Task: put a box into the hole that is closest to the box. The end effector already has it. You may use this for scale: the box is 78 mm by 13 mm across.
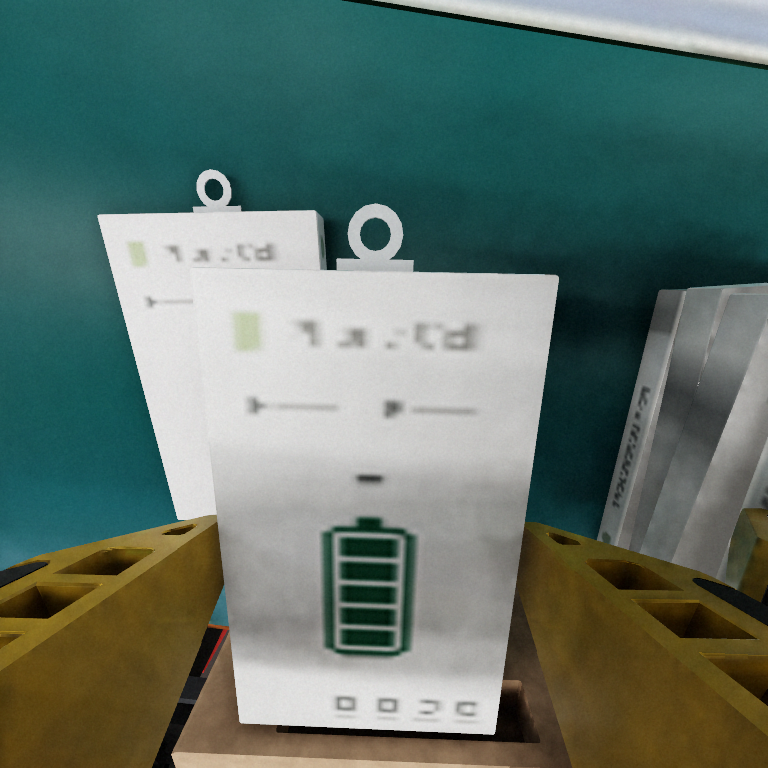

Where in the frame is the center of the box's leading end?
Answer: (367, 703)
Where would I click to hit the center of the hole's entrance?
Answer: (405, 704)
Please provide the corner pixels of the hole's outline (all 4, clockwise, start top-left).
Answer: (291, 672), (521, 680), (541, 743), (275, 732)
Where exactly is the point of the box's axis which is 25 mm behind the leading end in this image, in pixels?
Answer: (368, 642)
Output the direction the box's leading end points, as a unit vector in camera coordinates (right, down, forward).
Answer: [-0.02, 0.97, 0.22]
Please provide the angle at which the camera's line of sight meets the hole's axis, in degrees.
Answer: 26
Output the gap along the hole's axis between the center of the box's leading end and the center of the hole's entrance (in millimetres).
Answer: 2
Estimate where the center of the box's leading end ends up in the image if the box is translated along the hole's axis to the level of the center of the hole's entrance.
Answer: (367, 706)
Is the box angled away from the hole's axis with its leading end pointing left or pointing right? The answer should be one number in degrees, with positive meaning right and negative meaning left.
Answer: -1
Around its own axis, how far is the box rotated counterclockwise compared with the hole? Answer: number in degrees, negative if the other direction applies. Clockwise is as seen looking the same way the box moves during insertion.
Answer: 0
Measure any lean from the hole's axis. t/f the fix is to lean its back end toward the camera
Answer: true
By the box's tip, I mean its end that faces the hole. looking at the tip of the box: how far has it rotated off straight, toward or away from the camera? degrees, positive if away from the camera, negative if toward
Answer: -5°
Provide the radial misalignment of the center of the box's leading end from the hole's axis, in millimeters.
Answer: 12
